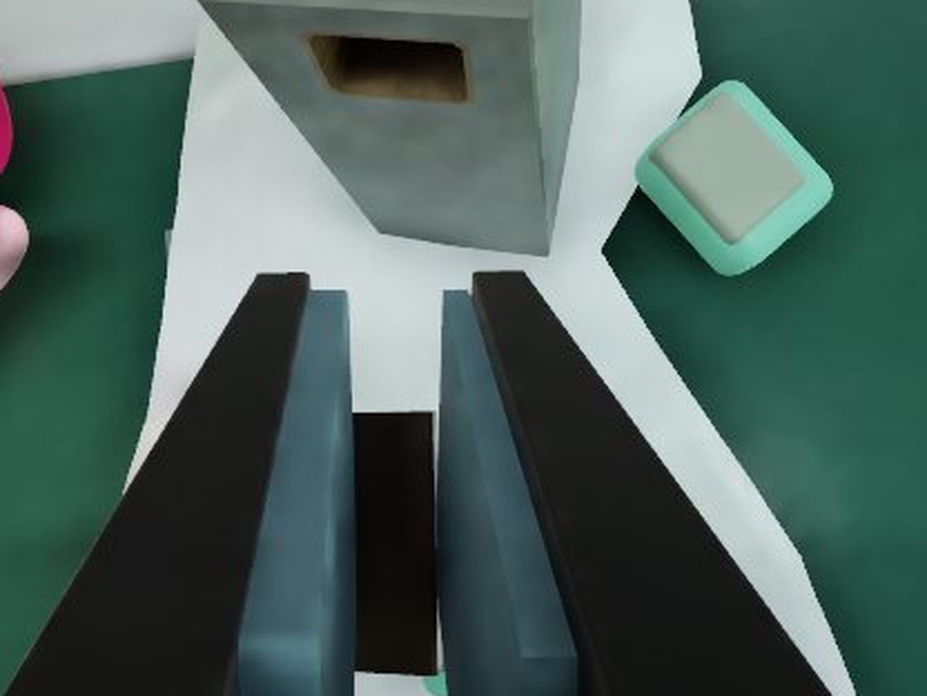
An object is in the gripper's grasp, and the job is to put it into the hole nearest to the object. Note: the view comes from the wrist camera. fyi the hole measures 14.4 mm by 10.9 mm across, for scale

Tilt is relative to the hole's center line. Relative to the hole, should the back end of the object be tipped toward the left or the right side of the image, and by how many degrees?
Toward the left side, 11 degrees

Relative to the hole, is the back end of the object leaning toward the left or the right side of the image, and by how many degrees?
Toward the right side, 11 degrees

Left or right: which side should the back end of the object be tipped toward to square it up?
Left

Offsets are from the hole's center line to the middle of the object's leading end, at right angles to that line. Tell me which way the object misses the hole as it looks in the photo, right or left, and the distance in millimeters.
Right, 5.2 millimeters

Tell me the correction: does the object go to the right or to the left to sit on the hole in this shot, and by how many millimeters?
To the left, 5.2 millimeters
